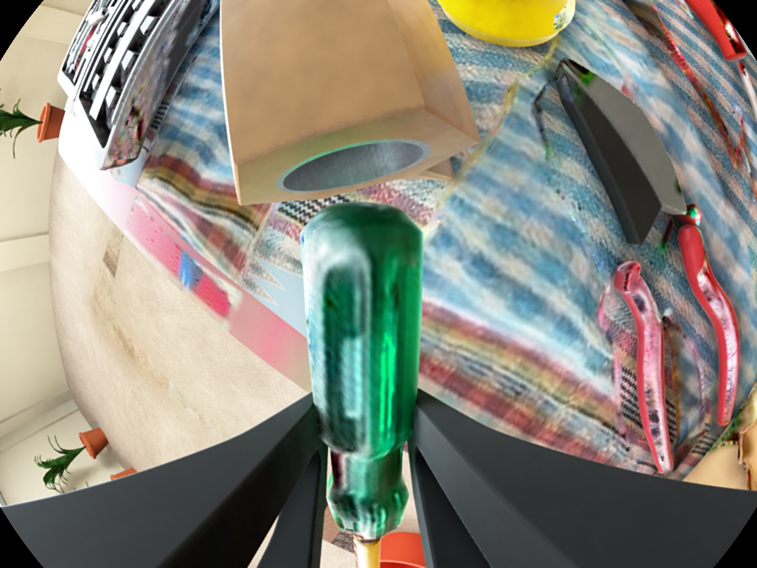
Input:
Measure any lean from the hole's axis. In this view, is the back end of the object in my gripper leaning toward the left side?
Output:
Yes

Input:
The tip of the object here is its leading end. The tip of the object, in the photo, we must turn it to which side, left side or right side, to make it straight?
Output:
left

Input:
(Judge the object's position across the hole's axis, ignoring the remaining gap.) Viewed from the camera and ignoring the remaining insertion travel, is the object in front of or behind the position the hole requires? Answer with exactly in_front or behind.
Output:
behind

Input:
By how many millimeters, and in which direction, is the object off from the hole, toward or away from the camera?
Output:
1.5 mm away from the camera
